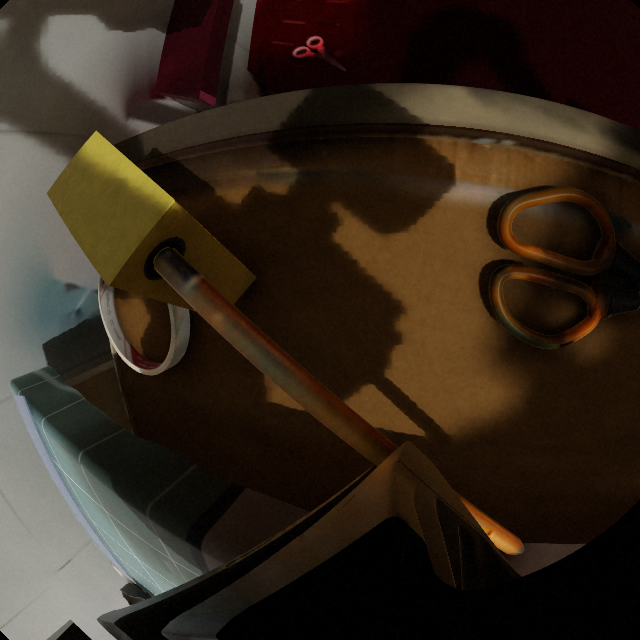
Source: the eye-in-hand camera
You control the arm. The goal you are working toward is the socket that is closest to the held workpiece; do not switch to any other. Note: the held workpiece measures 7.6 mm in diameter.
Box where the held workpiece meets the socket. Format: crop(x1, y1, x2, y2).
crop(70, 190, 230, 350)
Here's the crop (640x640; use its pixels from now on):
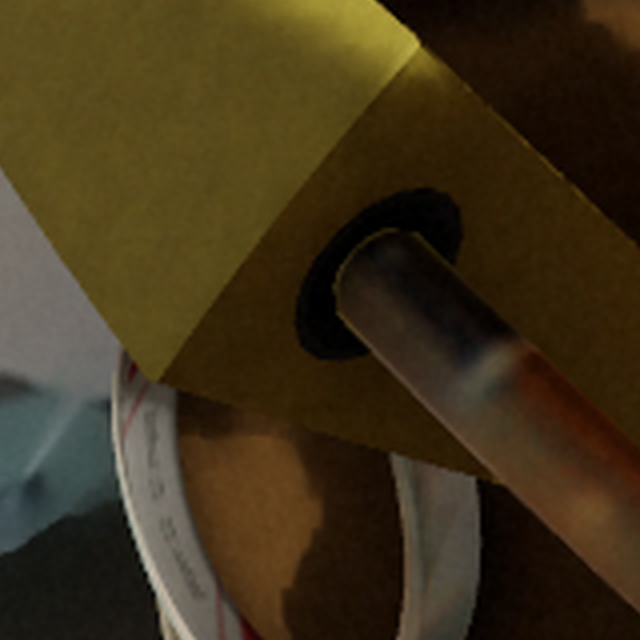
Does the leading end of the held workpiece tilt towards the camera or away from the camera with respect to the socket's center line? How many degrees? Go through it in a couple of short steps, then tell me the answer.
If it were straight, the held workpiece would be seen about 54° from end-on
It's seen about 62° from end-on
Its rear end leans 62 - 54 = 8° away from the camera, so its leading end points towards the camera
Final answer: Towards, 8°
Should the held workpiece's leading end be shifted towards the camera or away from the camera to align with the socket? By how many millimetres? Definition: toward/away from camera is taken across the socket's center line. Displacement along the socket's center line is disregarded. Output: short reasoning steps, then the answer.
Leading end at [365, 261], socket at [380, 276]
Gap along the axis ≈ 1.5 mm
Pushed straight in, it lands at [353, 249]
Its miss has a component of 39.0 px towards the camera
Scale that way ≈ 8.19 px/mm
Offset = 39.0 / 8.19 = 4.8 mm
Final answer: Away, 4.8 mm
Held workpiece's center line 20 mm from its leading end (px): [567, 461]
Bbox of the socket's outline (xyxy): [306, 200, 451, 350]
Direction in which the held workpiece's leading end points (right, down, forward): [-0.75, -0.67, -0.04]
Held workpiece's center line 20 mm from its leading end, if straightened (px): [555, 453]
